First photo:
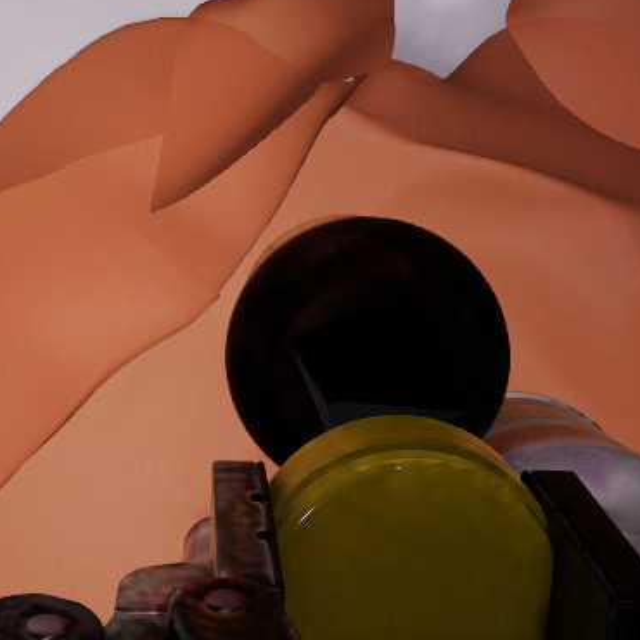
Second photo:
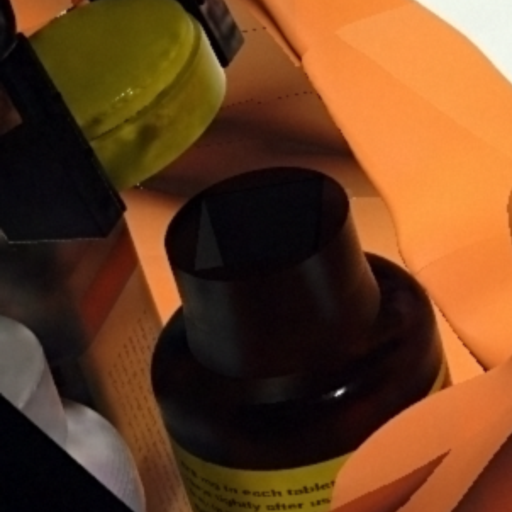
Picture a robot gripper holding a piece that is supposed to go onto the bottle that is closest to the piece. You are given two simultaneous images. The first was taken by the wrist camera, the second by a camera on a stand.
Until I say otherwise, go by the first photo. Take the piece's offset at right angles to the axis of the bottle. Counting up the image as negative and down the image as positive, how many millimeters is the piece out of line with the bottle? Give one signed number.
+21.3 mm
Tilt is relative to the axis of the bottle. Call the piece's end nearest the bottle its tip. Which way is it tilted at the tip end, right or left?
left
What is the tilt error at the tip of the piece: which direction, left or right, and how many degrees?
Left, 5°
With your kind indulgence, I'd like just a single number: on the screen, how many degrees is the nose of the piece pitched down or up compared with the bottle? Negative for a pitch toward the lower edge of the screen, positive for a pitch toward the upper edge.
+12°
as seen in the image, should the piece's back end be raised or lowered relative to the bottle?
it should be raised.
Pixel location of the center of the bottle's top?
[378, 379]
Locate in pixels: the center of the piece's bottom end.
[391, 548]
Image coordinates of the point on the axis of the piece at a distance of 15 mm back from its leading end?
[411, 604]
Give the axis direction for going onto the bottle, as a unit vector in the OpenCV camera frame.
[0.10, -0.05, 0.99]
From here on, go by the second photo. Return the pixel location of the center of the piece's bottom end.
[117, 129]
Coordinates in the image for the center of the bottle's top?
[256, 222]
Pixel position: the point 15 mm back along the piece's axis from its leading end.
[75, 58]
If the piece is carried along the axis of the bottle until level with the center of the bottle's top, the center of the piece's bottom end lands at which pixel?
[144, 214]
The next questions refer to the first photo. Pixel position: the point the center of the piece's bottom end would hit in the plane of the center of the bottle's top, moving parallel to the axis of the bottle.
[381, 516]
